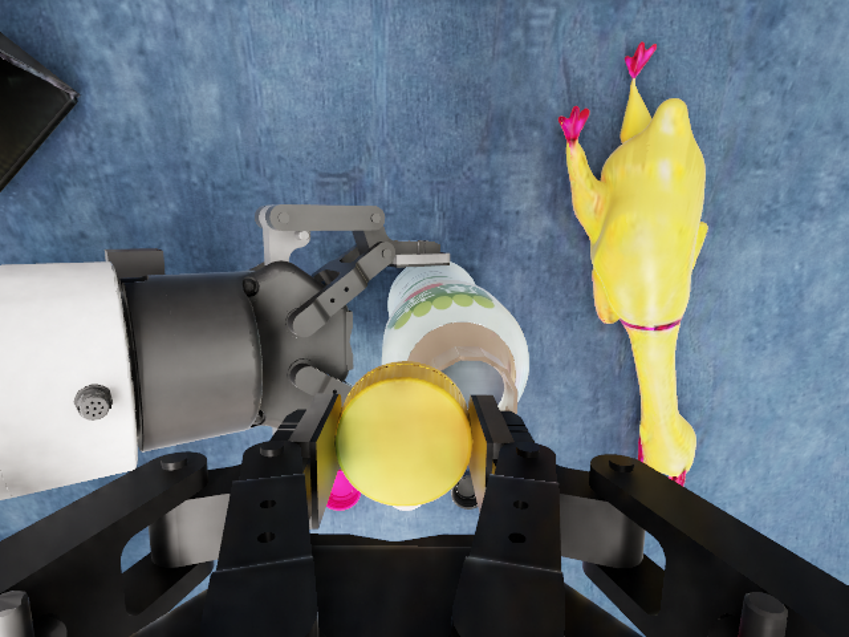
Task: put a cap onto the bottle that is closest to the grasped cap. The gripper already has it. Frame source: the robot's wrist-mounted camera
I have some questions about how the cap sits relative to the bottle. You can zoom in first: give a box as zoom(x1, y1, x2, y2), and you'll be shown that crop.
zoom(230, 190, 650, 610)
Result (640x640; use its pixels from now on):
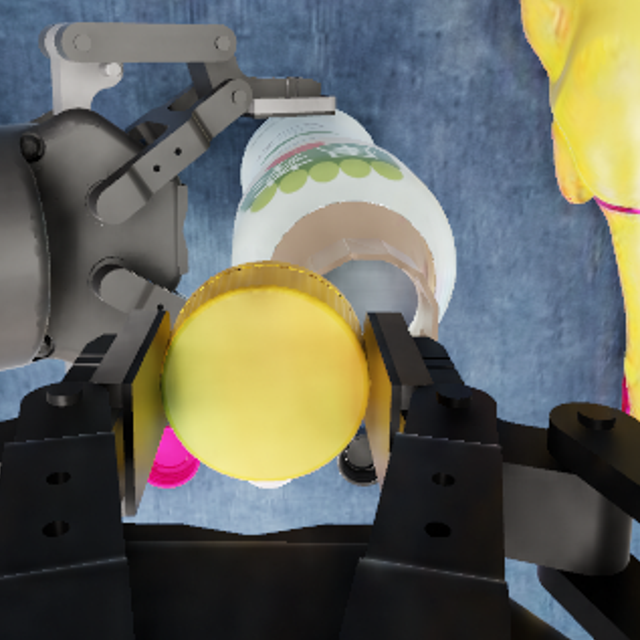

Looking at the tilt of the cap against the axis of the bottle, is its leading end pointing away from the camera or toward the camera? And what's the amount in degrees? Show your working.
Leading end at (267, 353)
10 mm back along its center line: (266, 373)
If it were straight, that would be at (269, 373)
The difference has a component of 1.1 px toward the camera
At about 4.93 px/mm, that's 1.1 / 4.93 = 0.2 mm
Its rear end leans asin(0.2 / 10) = 1° that way, so its leading end points away from the camera
Answer: away, 1 degree

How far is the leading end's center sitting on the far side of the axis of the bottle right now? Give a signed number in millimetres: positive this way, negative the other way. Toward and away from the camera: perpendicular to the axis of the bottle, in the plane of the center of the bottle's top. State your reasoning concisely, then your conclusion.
Leading end at (267, 353), bottle at (366, 324)
Gap along the axis ≈ 15.2 mm
Pushed straight on, it lands at (265, 326)
Its miss has a component of 23.3 px toward the camera
Scale that way ≈ 4.25 px/mm
Offset = 23.3 / 4.25 = 5.5 mm
Answer: -5.5

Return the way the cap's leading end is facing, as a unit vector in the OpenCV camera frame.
[-0.01, -0.18, 0.98]

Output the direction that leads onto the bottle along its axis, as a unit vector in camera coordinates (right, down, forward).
[-0.07, -0.19, 0.98]

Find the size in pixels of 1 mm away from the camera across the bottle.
4.2
